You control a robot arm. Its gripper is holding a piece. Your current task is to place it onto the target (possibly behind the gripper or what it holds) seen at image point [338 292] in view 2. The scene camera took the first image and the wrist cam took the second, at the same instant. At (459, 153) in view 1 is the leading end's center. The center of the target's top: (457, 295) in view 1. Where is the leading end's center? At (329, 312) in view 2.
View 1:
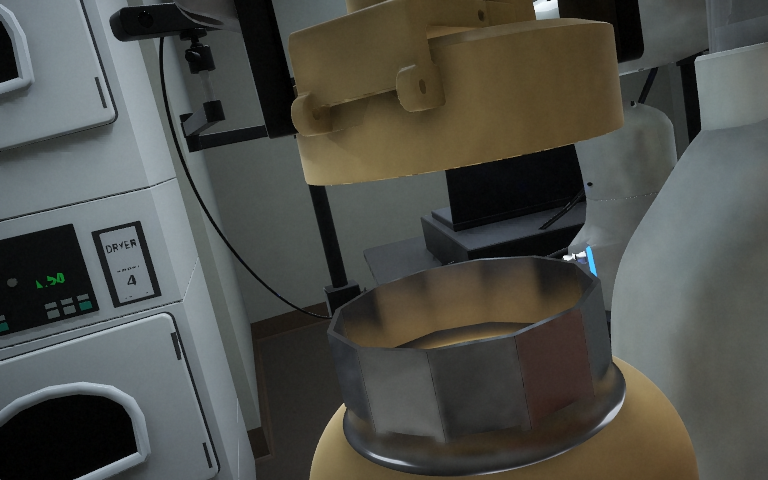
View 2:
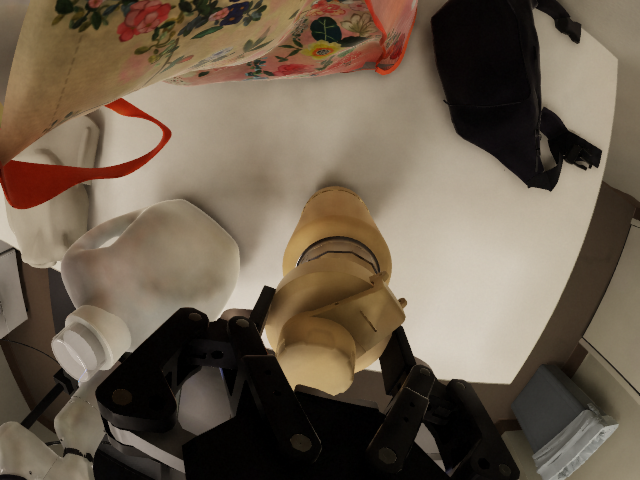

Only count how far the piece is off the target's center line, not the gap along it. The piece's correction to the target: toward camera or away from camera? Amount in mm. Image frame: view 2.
Away from camera, 3.7 mm.
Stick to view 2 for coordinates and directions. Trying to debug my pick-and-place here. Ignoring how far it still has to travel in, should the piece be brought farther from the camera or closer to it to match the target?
Farther
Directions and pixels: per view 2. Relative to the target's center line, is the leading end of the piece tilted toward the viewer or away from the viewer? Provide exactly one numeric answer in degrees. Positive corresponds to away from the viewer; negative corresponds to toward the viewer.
1
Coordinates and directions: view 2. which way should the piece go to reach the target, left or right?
right
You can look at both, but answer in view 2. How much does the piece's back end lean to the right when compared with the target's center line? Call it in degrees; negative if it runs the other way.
-1
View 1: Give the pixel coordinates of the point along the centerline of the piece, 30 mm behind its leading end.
(436, 14)
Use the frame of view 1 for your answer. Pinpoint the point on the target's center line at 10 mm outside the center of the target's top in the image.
(449, 254)
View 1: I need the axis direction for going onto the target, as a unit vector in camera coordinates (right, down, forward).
[0.21, 0.96, 0.19]
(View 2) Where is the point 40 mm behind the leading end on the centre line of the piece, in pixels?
(326, 353)
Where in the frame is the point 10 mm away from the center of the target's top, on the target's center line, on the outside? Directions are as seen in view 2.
(338, 299)
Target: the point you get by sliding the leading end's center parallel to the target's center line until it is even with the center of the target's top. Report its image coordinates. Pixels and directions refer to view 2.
(330, 287)
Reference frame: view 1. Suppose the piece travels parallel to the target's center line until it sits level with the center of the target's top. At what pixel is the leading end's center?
(485, 290)
